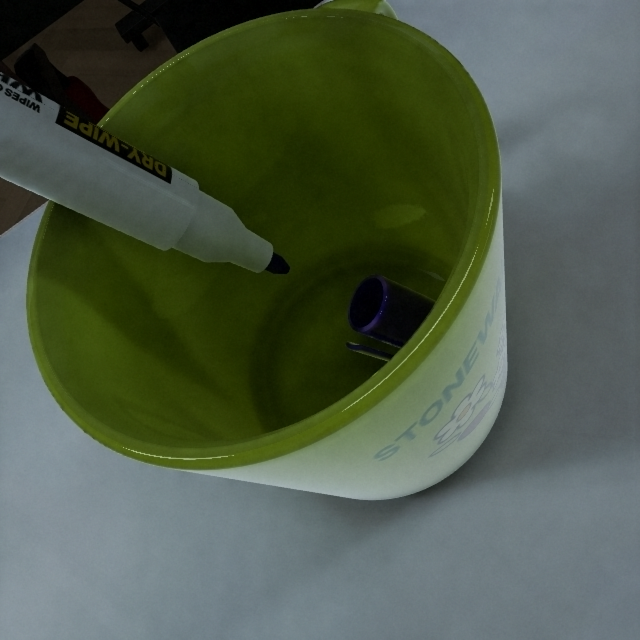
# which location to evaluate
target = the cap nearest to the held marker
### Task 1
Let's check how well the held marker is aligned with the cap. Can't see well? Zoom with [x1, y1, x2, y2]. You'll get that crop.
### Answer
[120, 120, 440, 440]
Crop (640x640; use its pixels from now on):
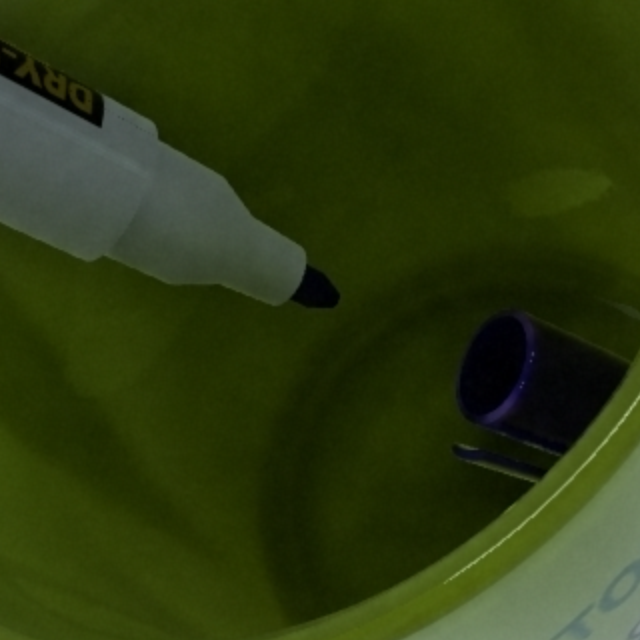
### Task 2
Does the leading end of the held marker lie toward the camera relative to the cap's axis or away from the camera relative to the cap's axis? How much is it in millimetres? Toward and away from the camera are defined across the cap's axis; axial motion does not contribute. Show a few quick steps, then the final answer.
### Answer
Leading end at (337, 301), cap at (492, 365)
Gap along the axis ≈ 23.0 mm
Pushed straight in, it lands at (492, 365)
Its miss has a component of 0.7 px toward the camera
Scale that way ≈ 4.38 px/mm
Offset = 0.7 / 4.38 = 0.2 mm
Final answer: Toward, 0.2 mm
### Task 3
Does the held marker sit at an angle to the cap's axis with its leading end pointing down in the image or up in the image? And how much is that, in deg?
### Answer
Down, 3 degrees
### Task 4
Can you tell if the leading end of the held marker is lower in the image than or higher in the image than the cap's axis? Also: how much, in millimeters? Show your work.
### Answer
Leading end at (337, 301), cap at (492, 365)
Gap along the axis ≈ 23.0 mm
Pushed straight in, it lands at (492, 365)
Its miss has a component of 0.3 px down in the image
Scale that way ≈ 7.97 px/mm
Offset = 0.3 / 7.97 = 0.0 mm
Final answer: 0.0 mm
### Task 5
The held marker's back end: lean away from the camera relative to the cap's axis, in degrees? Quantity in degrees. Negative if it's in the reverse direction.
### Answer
-8
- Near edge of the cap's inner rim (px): (520, 376)
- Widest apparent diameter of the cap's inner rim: 105 px
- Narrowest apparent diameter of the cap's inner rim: 57 px
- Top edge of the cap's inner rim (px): (512, 316)
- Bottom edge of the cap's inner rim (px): (471, 413)
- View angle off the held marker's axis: 58 degrees
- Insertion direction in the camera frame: [0.82, 0.31, 0.49]
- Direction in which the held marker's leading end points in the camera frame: [0.73, 0.32, 0.61]
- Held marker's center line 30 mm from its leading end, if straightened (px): (84, 196)
